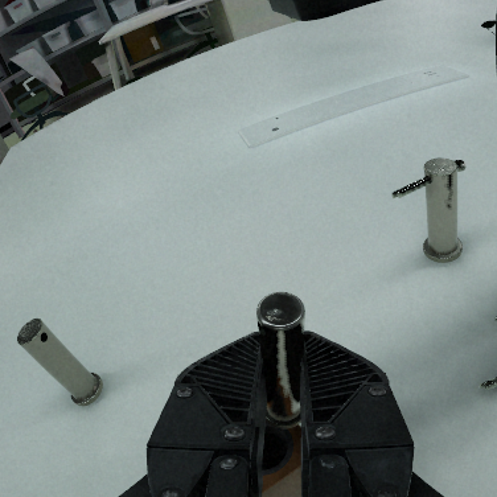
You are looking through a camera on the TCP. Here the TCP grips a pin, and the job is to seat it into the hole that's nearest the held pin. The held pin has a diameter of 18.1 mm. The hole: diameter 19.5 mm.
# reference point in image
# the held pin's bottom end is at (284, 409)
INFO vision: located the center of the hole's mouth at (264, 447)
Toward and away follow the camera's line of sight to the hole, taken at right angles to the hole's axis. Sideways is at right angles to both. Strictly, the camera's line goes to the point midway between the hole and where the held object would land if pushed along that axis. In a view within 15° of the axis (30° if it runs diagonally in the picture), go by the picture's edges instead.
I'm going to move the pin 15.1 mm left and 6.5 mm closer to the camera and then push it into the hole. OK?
No. Swing the pin's top 10.5° left and 9.3° farther from the camera, pivoting on its leading end. Then make that move, and slide it straight in.
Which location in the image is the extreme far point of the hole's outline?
(253, 430)
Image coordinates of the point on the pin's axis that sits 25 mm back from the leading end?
(283, 378)
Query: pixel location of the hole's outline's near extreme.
(275, 466)
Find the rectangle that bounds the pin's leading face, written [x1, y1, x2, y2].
[261, 389, 307, 429]
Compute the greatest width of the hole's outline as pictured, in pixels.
48
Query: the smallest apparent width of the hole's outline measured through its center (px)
42
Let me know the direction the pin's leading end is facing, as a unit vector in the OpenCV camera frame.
[0.00, 0.65, 0.76]
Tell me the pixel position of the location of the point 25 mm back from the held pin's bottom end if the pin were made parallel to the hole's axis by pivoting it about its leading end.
(266, 376)
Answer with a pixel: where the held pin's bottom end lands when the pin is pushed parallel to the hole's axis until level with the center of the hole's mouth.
(288, 416)
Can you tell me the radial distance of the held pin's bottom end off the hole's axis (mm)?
16.4
